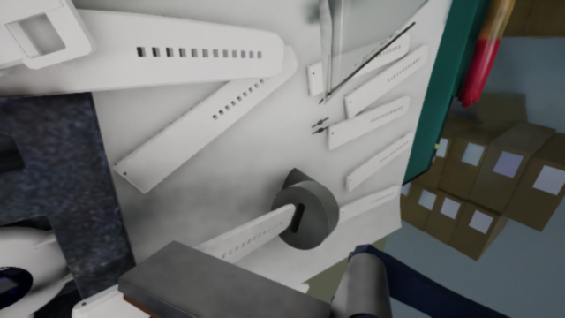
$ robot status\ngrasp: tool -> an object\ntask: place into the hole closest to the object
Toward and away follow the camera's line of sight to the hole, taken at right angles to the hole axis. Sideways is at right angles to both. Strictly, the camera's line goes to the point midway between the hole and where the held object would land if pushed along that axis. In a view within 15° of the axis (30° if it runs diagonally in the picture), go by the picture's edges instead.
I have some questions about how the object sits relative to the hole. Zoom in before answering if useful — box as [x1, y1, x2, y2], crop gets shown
[210, 160, 320, 270]
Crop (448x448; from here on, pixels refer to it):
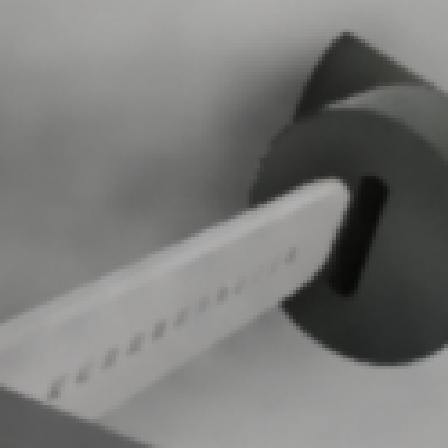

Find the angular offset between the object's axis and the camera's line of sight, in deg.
34

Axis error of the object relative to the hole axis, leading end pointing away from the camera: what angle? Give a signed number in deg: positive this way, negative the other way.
-1

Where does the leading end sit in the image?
[336, 220]

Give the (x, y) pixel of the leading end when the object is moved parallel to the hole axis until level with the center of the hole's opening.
[339, 218]

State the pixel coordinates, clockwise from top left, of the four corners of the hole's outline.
[364, 170], [391, 184], [351, 301], [326, 286]

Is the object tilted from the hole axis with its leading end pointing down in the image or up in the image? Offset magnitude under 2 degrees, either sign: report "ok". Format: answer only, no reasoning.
ok

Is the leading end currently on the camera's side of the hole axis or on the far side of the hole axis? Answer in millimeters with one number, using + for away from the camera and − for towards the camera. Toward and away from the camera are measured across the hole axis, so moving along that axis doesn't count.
1.4

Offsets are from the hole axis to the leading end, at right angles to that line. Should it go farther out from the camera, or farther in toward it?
Farther in toward the camera, 1.4 mm.

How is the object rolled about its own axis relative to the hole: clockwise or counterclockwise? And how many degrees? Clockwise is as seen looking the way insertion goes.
3 degrees clockwise

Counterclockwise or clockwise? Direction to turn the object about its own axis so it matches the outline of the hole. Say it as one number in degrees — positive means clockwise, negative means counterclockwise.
-3

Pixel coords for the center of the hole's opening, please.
[358, 237]

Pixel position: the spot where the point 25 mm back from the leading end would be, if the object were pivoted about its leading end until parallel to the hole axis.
[254, 267]

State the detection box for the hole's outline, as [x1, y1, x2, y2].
[326, 170, 391, 301]

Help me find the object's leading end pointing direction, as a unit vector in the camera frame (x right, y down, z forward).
[0.52, -0.09, 0.85]

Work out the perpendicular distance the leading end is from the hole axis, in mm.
4.4
